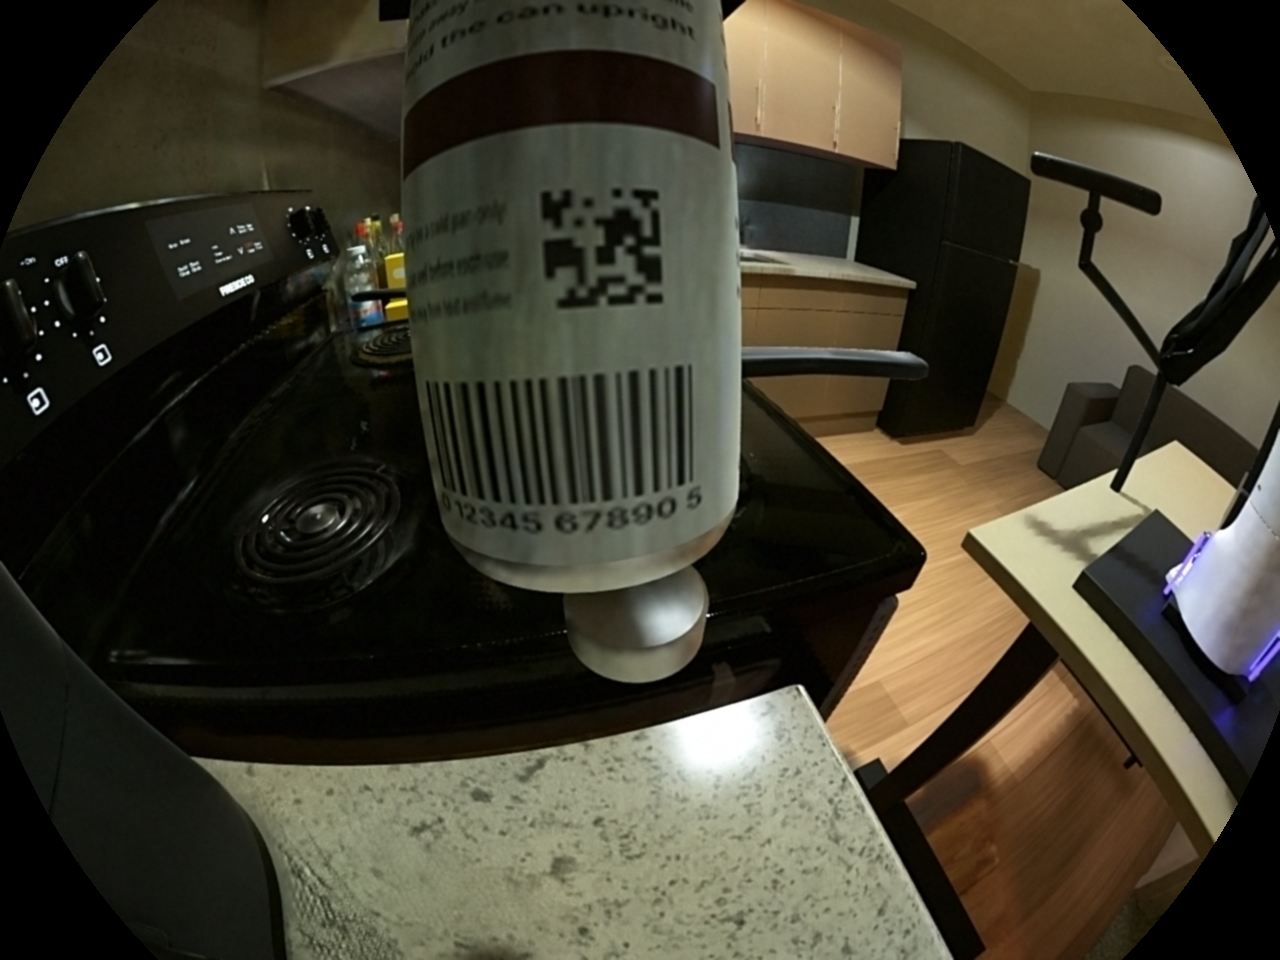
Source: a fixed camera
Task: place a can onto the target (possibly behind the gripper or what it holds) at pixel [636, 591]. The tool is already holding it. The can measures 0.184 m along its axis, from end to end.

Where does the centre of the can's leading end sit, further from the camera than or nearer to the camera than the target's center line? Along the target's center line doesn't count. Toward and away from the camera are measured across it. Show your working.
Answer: Lower end at (591, 516), target at (636, 591)
Gap along the axis ≈ 8.0 mm
Pushed straight on, it lands at (593, 548)
Its miss has a component of 44.0 px further from the camera
Scale that way ≈ 3.82 px/mm
Offset = 44.0 / 3.82 = 11.5 mm
=> Further
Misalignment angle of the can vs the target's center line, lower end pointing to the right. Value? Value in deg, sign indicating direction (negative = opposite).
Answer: +3
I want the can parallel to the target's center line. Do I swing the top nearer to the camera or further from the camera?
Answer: Nearer
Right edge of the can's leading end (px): (725, 507)
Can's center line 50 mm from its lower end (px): (570, 232)
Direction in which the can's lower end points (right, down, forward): [0.04, 0.93, 0.37]
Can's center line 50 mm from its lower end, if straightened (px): (580, 228)
